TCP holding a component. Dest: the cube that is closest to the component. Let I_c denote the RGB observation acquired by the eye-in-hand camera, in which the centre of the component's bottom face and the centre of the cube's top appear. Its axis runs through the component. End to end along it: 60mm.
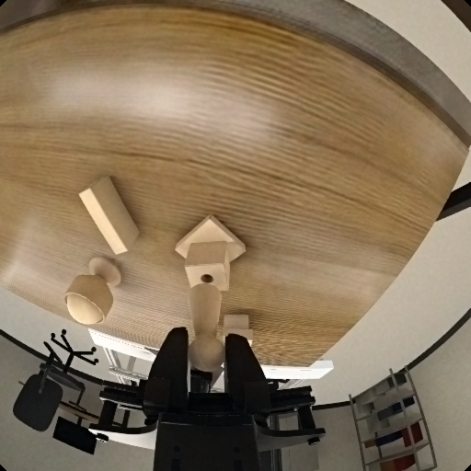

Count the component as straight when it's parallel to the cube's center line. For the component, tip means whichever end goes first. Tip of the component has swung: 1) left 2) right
1

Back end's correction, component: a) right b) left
b

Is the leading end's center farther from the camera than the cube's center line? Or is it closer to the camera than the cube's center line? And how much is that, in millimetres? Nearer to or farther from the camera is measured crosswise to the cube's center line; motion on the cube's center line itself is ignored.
0 mm

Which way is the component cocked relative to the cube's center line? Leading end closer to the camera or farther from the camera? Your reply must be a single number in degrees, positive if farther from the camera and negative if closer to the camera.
11

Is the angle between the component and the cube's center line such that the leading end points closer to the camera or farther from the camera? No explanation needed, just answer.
Farther
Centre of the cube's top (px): (207, 279)
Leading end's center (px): (204, 296)
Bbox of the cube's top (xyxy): [183, 263, 229, 292]
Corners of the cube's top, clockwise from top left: (183, 265), (224, 263), (229, 290), (191, 292)
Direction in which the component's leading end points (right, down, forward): [-0.13, -0.40, 0.91]
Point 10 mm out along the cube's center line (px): (205, 288)
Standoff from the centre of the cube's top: 19 mm
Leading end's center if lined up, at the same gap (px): (204, 297)
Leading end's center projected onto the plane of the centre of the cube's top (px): (207, 278)
